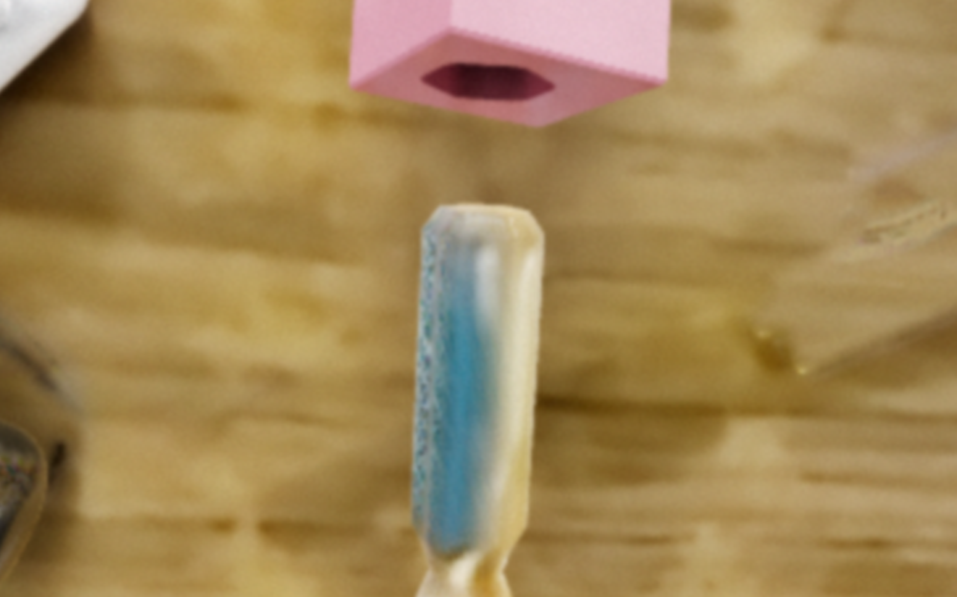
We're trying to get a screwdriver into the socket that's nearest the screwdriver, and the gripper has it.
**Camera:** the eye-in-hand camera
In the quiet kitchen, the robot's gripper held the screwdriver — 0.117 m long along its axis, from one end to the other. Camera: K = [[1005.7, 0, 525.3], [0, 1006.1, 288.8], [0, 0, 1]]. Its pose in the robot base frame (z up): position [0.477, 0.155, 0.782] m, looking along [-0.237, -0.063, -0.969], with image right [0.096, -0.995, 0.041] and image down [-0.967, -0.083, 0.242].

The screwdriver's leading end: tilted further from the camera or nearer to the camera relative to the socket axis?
Nearer
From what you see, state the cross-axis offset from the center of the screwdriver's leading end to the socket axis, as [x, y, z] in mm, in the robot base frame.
[-1.3, 0.3, -3.9]
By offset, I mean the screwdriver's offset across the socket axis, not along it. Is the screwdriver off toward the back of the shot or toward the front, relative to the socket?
Toward the front
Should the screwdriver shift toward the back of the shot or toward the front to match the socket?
Toward the back
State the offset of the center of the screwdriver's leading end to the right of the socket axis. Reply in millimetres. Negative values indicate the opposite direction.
+0.3
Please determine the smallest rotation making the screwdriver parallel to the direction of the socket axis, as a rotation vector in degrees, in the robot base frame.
[-1, 15, 0]
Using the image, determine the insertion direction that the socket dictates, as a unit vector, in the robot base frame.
[0.95, 0.03, -0.32]
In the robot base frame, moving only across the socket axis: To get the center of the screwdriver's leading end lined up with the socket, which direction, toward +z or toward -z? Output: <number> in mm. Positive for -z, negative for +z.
+3.9
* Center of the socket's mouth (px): (488,83)
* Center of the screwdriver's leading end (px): (484,204)
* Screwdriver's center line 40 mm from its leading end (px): (467,539)
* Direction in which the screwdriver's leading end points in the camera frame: [0.06, -0.98, -0.18]
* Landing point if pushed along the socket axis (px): (491,73)
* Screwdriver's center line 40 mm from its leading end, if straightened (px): (465,568)
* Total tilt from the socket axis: 15°
